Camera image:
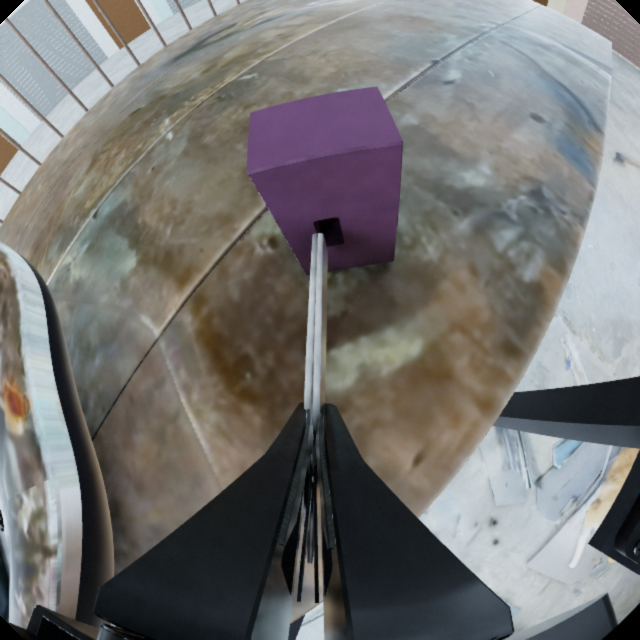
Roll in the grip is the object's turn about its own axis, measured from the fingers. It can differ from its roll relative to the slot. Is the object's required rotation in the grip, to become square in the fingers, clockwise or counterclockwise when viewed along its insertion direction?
Clockwise
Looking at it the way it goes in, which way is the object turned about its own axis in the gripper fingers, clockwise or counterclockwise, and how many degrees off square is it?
8° counterclockwise
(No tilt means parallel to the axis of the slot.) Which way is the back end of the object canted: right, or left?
It's canted left.
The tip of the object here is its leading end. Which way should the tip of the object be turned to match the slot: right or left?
Left
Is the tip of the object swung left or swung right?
It's swung right.
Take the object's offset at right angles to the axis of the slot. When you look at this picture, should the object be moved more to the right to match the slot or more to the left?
right
